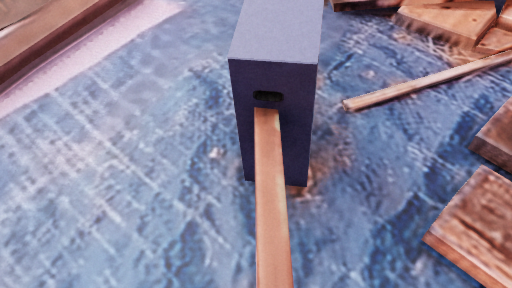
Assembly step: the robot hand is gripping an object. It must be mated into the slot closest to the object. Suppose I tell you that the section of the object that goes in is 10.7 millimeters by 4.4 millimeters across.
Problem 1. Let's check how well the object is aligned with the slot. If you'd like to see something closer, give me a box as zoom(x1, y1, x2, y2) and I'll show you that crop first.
zoom(190, 50, 320, 180)
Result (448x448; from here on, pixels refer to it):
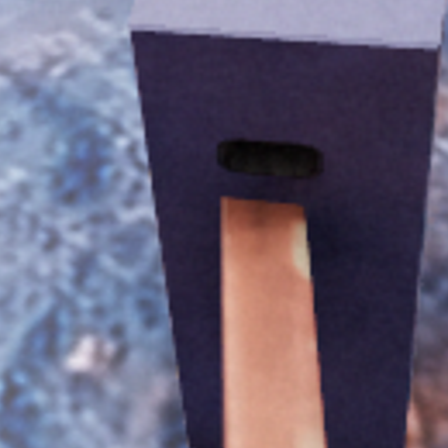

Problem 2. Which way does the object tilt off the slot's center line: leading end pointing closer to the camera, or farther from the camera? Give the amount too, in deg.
5 degrees farther

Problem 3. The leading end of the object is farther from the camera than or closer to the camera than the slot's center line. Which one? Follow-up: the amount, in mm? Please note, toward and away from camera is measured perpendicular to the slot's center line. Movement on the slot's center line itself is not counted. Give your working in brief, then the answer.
Leading end at (262, 203), slot at (269, 158)
Gap along the axis ≈ 2.0 mm
Pushed straight in, it lands at (264, 191)
Its miss has a component of 33.1 px farther from the camera
Scale that way ≈ 5.53 px/mm
Offset = 33.1 / 5.53 = 6.0 mm
=> 6.0 mm farther

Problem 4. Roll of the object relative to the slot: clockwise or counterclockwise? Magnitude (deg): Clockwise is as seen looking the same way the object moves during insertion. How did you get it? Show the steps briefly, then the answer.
Across its leading end, its midline runs from (221, 198) to (303, 207)
Matched to the slot, that would run from (220, 204) to (304, 201)
So it's rolled about 12° clockwise
=> 12 degrees clockwise

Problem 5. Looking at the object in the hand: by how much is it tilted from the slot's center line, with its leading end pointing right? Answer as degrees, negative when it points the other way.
-9

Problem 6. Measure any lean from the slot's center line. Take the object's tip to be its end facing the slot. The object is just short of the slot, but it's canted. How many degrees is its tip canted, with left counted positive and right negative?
+9°

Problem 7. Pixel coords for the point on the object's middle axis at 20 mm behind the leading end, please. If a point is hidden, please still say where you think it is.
(266, 324)

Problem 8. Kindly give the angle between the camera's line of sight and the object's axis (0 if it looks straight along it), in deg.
44

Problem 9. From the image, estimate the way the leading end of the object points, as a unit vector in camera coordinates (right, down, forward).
[-0.01, -0.76, 0.65]

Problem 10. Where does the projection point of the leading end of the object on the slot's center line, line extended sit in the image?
(266, 170)

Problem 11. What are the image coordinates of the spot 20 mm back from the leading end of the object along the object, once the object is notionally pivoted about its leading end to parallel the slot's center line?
(238, 329)
